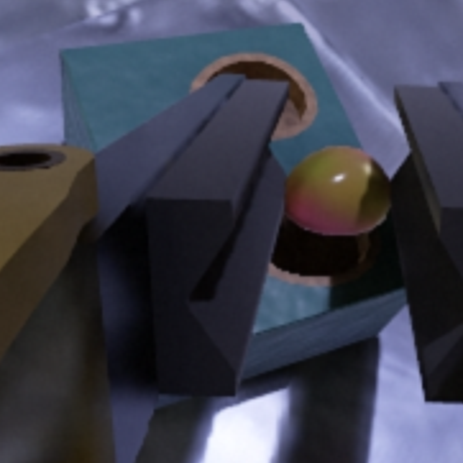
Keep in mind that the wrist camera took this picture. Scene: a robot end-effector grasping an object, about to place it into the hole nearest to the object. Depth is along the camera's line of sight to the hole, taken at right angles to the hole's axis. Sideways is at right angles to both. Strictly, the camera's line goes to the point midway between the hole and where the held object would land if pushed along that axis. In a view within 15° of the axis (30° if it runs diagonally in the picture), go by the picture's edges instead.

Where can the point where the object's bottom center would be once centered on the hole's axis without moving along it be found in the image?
(327, 212)

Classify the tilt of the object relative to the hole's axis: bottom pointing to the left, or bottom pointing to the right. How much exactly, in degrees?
Right, 1°

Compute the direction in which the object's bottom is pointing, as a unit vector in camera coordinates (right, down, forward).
[-0.28, 0.46, 0.84]

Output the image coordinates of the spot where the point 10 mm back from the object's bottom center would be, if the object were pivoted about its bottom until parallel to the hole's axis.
(350, 171)

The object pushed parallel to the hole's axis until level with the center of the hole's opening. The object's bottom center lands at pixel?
(320, 224)

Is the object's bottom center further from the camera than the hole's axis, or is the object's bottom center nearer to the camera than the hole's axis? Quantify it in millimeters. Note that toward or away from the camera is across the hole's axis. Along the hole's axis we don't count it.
Further, 3 mm

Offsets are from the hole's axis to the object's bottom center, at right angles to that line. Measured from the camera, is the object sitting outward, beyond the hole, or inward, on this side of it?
Outward

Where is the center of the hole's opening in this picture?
(314, 235)

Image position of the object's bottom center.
(333, 201)

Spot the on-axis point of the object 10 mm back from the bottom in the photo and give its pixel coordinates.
(349, 171)
